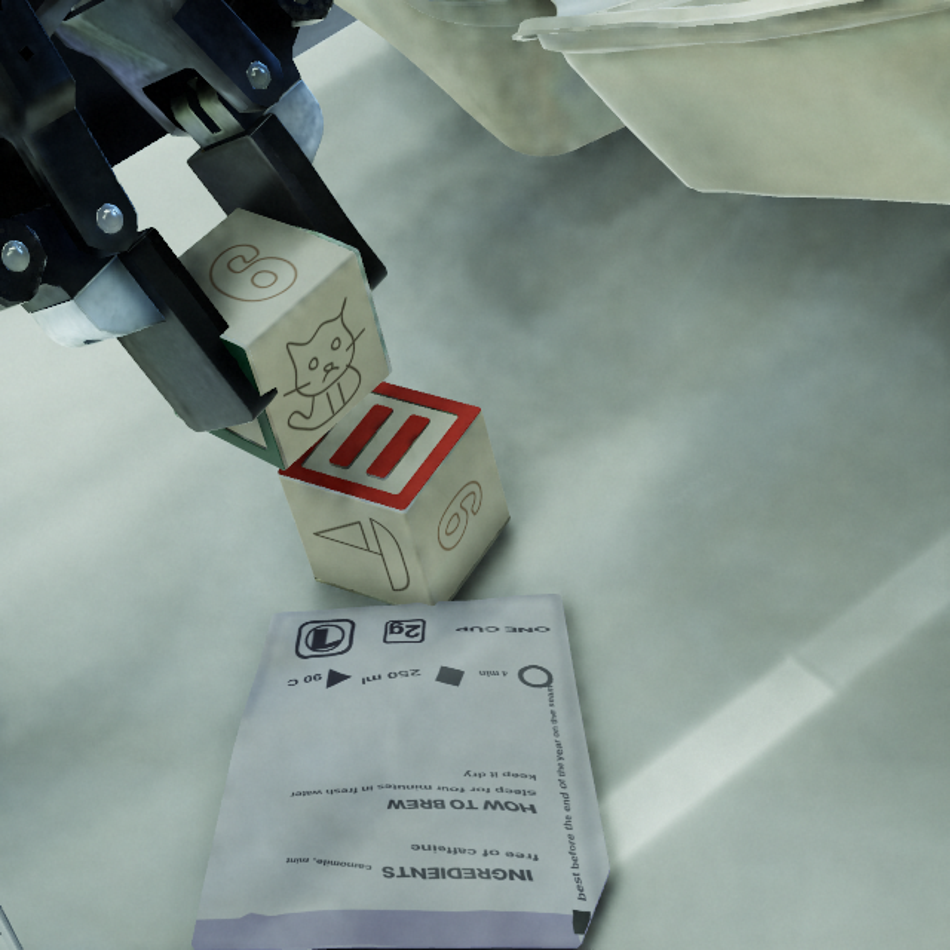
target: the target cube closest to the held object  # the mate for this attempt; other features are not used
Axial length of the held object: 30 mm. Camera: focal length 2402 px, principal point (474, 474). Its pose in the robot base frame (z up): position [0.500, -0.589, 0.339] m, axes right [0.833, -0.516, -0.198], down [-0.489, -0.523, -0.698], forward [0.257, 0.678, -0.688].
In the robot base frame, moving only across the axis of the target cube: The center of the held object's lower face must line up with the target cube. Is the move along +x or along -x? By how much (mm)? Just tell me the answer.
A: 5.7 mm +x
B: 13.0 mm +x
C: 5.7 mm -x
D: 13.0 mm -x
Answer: B
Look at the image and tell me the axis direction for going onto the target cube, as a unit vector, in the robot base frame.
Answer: [0.00, 0.00, -1.00]
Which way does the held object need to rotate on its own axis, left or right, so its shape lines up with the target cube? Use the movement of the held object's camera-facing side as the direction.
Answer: right
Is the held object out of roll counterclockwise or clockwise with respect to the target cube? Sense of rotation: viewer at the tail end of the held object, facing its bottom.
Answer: clockwise
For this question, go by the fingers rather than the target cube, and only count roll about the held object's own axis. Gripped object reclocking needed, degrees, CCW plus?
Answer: +6.8°
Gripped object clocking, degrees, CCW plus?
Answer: -6.8°
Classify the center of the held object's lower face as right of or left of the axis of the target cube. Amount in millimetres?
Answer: 14.3 mm left
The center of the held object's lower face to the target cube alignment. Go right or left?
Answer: right
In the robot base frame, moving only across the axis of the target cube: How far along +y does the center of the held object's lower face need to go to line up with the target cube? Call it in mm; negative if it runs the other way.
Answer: -6.7
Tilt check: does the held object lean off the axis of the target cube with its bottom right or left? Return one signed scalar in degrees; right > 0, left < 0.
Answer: -0.9
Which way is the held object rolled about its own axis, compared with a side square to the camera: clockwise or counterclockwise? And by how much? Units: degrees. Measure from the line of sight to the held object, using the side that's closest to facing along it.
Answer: 34.3° counterclockwise
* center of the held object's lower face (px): (284, 394)
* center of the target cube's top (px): (379, 439)
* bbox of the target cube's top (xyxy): [274, 372, 483, 510]
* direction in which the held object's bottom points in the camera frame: [0.18, 0.70, 0.69]
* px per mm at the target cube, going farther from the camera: 3.5
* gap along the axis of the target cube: 15.9 mm
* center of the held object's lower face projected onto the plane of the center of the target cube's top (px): (304, 454)
